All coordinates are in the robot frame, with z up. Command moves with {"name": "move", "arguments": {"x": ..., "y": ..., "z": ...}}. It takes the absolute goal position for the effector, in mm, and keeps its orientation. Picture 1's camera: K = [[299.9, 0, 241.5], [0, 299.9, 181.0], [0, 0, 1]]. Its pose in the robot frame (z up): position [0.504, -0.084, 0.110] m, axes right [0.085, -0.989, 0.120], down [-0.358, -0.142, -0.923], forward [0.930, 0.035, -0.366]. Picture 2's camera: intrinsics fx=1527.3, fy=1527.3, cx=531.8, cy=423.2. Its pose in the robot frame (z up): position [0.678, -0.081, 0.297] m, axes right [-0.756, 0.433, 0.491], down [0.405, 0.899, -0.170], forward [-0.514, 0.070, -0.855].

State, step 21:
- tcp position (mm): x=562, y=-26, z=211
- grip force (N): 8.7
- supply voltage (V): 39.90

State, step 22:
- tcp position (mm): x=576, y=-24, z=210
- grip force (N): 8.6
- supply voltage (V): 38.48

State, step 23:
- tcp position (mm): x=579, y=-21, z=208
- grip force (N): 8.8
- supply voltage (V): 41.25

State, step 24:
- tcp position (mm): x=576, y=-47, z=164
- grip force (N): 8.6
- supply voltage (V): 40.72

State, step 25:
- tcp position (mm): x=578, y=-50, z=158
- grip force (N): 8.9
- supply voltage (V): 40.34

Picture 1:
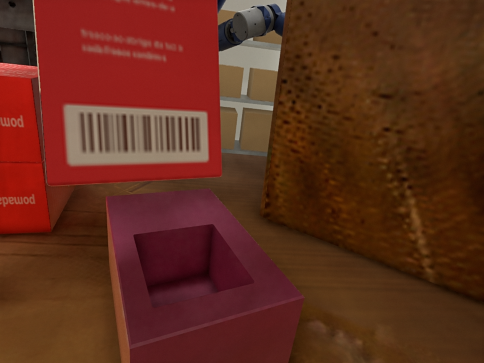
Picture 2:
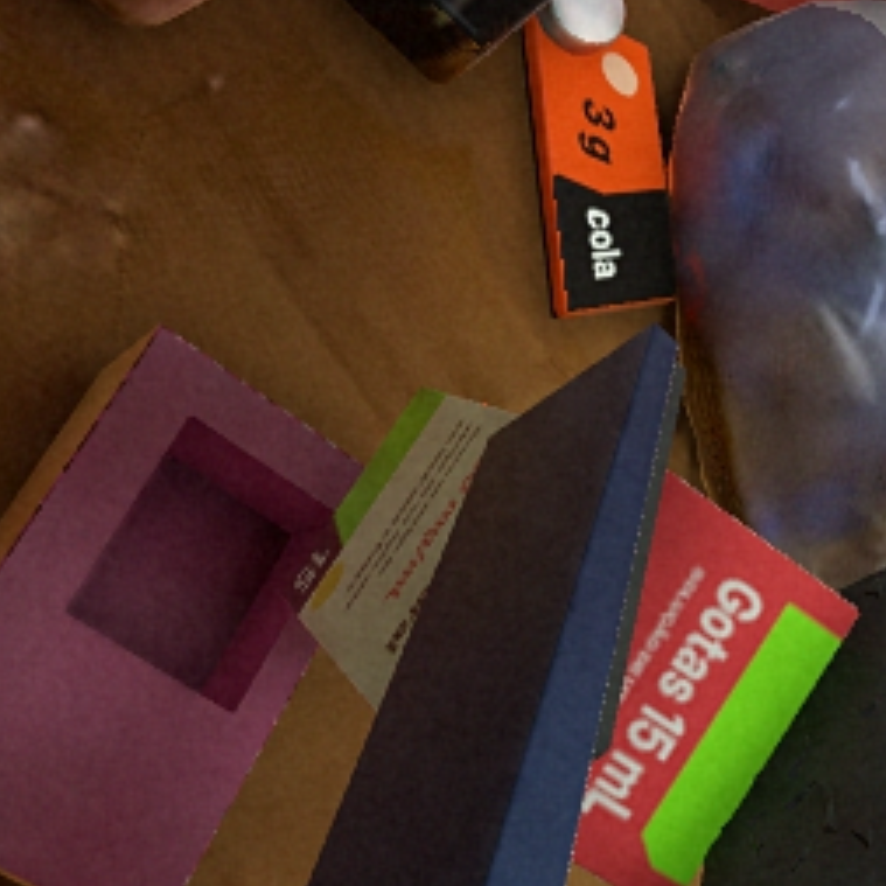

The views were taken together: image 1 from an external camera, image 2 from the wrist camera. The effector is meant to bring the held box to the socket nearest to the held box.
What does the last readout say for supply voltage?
40.34 V
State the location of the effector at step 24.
x=576, y=-47, z=164
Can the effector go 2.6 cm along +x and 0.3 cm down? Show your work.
Now at x=578, y=-50, z=158
Move by x=26, y=0, z=-3
x: 578 + 26 = 604
y: -50 + 0 = -50
z: 158 - 3 = 155
So: {"name": "move", "arguments": {"x": 604, "y": -50, "z": 155}}
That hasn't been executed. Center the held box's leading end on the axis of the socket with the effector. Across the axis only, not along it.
{"name": "move", "arguments": {"x": 599, "y": -61, "z": 158}}
